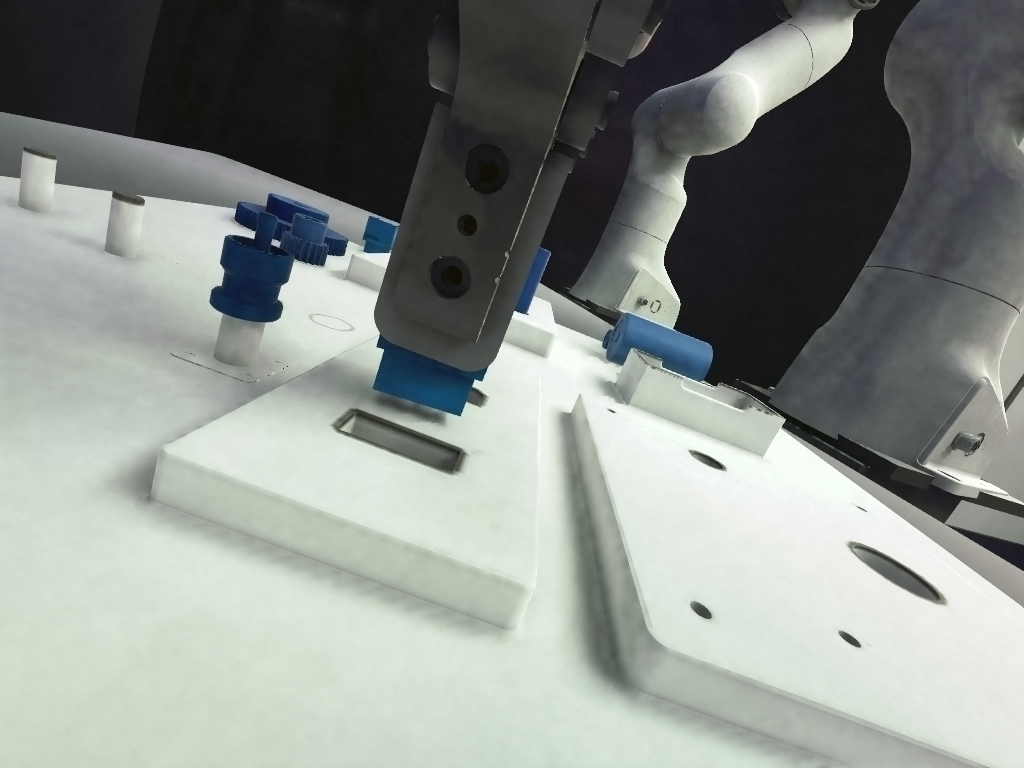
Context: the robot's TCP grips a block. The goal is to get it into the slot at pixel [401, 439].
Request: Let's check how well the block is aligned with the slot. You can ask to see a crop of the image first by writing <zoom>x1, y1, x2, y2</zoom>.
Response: <zoom>240, 300, 470, 530</zoom>
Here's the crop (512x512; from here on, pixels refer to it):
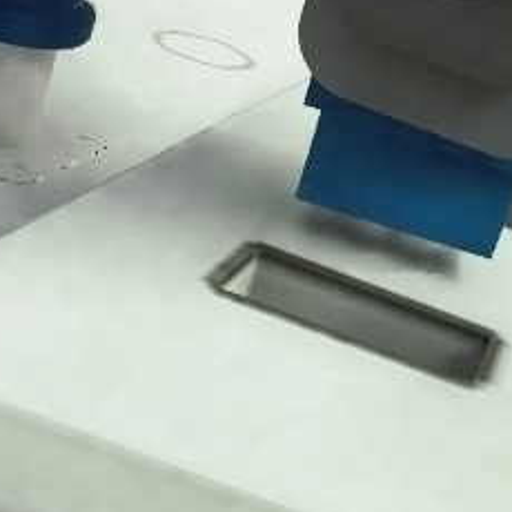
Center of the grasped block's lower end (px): [398, 217]
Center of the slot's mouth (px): [360, 311]
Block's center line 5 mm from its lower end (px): [416, 167]
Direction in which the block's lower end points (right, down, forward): [-0.36, 0.89, 0.27]
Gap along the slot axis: 3 mm
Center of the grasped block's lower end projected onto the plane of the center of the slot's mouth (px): [388, 247]
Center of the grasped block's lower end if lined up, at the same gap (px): [372, 276]
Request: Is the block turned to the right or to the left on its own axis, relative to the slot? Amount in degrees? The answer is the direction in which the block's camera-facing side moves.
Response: Right, 9 degrees
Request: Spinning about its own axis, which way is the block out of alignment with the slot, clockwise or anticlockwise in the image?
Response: It's out anticlockwise.
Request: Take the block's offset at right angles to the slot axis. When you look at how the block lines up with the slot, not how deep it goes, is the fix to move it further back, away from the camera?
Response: No
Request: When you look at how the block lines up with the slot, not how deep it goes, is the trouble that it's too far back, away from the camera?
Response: Yes
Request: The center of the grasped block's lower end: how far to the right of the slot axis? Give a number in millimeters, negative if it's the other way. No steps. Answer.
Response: 0
